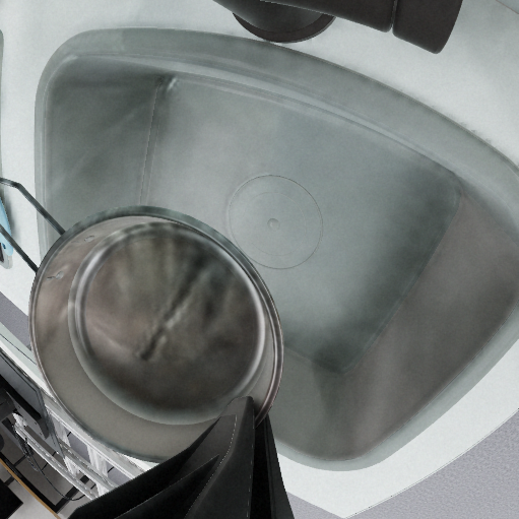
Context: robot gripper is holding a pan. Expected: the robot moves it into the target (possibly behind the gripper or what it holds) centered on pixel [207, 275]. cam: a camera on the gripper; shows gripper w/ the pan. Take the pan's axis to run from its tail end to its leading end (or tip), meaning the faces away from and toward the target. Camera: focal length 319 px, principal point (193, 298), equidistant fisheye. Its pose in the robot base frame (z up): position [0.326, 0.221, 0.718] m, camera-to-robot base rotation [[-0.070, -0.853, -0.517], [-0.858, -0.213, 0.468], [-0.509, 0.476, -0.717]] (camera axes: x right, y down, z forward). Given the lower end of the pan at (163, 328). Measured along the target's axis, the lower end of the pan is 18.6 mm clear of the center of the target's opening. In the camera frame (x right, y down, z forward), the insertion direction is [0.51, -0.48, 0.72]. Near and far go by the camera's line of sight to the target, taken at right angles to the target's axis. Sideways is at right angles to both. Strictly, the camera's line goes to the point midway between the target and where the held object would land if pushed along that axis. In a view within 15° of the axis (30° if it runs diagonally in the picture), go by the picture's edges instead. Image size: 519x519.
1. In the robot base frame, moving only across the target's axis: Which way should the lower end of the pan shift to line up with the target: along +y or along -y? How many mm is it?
-y, 12 mm
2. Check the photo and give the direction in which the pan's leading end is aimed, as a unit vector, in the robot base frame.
[-0.32, 0.29, -0.90]
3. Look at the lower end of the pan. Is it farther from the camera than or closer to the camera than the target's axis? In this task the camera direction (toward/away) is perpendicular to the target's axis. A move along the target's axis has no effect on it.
Farther
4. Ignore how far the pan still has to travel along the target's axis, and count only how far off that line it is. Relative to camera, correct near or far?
Near
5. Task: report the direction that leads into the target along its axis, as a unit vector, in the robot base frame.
[0.00, 0.00, -1.00]
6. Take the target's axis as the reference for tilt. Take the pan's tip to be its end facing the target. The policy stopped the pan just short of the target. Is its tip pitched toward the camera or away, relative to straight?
Its tip is pitched away from the camera.
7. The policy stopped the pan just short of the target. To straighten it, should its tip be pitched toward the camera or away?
Its tip should be pitched toward the camera.
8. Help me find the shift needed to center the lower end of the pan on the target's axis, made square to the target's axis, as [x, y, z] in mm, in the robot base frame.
[18.6, -12.0, 0.0]
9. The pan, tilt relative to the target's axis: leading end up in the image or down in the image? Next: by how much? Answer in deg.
0°
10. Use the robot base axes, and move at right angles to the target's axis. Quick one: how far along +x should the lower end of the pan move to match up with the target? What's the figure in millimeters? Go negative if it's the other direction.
19
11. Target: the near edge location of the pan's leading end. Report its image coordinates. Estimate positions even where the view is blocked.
(238, 260)
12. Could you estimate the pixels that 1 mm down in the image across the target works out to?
2.4
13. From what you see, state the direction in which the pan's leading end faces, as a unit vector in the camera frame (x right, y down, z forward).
[0.24, -0.22, 0.95]
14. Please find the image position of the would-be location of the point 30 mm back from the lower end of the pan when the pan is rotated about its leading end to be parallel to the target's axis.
(116, 371)
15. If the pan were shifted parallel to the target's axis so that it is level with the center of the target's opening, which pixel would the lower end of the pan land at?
(186, 306)
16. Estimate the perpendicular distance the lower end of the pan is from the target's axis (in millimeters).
22 mm
